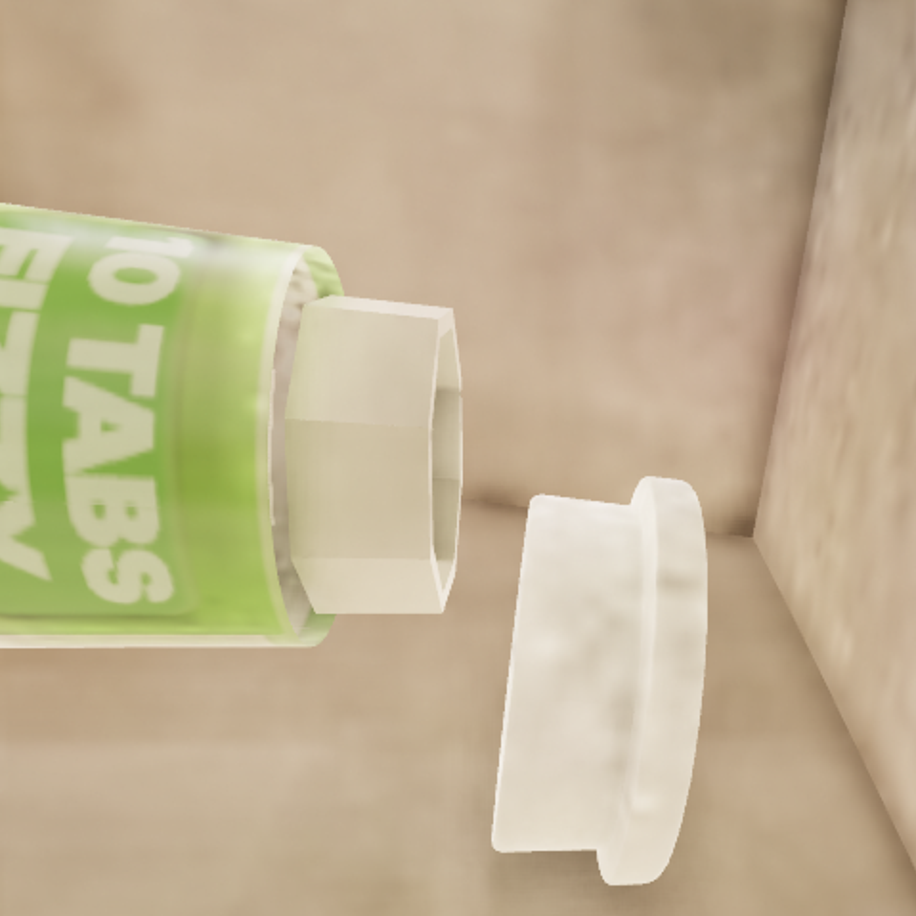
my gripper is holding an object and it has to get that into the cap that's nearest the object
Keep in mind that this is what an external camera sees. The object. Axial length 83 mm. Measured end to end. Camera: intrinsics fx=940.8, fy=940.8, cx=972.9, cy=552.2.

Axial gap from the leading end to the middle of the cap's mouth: 6 mm
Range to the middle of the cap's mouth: 8.6 cm
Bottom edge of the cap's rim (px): (496,838)
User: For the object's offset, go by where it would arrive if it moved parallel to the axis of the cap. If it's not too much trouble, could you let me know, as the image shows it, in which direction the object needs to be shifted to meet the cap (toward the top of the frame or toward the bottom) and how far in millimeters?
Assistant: Toward the bottom of the frame, 16 mm
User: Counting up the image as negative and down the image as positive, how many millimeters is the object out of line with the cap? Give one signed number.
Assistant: -16 mm
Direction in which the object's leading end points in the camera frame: [0.91, 0.02, 0.41]
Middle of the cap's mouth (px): (513,668)
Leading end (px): (448,458)
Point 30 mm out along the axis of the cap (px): (25,651)
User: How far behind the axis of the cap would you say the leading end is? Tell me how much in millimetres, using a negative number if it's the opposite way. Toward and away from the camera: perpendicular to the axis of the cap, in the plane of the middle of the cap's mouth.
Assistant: -2
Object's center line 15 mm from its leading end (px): (209,446)
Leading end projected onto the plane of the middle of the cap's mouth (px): (534,469)
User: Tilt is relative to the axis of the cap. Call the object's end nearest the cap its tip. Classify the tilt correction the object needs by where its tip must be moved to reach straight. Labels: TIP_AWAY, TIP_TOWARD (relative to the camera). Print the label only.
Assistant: TIP_AWAY
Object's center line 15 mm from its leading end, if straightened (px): (208,430)
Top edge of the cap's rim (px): (531,502)
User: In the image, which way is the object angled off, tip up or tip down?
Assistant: Tip up
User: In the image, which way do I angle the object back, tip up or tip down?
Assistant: Tip down
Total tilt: 5°
